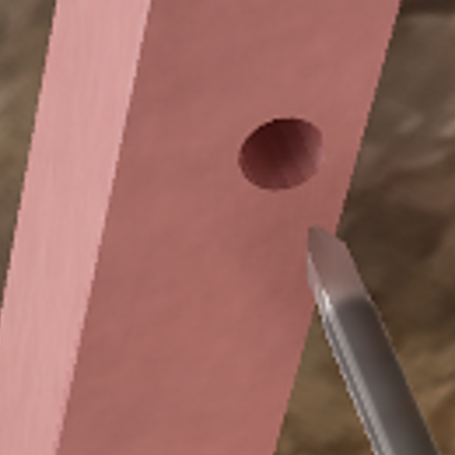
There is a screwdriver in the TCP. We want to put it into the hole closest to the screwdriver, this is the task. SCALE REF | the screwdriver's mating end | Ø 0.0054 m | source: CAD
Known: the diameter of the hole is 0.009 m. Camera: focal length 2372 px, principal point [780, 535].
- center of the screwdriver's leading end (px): [312, 229]
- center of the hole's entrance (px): [282, 154]
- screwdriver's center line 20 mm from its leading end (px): [368, 362]
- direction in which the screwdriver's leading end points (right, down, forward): [-0.38, -0.71, 0.60]
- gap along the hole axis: 8.5 mm
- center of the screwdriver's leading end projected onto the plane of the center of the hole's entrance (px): [289, 178]

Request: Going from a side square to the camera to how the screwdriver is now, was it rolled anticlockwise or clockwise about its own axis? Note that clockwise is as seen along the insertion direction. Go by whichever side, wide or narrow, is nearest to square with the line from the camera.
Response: clockwise

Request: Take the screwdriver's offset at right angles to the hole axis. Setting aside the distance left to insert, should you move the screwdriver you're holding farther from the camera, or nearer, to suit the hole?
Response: Nearer

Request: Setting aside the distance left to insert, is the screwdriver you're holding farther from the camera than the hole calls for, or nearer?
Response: Farther

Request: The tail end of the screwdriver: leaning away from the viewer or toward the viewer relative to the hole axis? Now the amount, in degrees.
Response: 1.3 degrees away
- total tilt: 1.6 degrees
